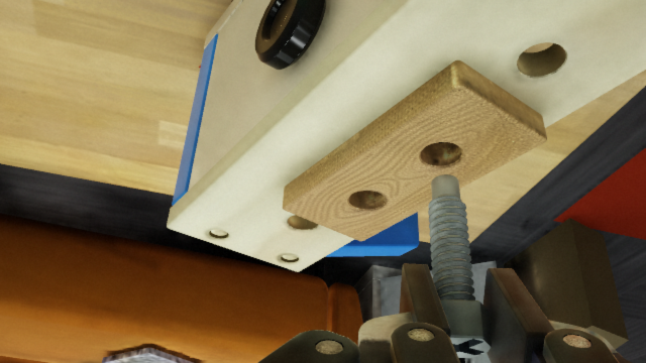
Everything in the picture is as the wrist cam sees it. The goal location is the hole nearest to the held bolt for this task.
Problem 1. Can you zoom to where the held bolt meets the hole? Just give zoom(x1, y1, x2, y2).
zoom(370, 100, 540, 270)
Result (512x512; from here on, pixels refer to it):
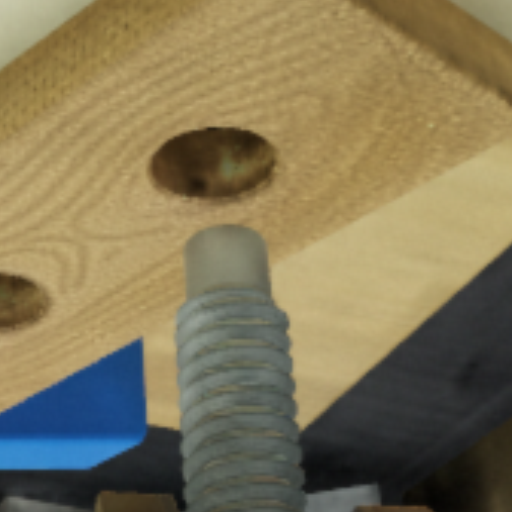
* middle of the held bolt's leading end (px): [224, 244]
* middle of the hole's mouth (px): [213, 167]
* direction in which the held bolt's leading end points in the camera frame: [0.04, -0.83, 0.55]
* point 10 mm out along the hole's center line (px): [220, 244]
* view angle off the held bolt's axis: 57°
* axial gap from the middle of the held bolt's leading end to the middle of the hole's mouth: 11 mm
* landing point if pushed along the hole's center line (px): [216, 156]
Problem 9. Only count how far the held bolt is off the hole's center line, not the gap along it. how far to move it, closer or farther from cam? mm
farther, 2 mm
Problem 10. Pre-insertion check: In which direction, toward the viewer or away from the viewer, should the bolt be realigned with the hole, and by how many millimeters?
Away from the viewer, 2 mm
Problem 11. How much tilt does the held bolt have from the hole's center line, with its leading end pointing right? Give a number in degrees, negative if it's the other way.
0
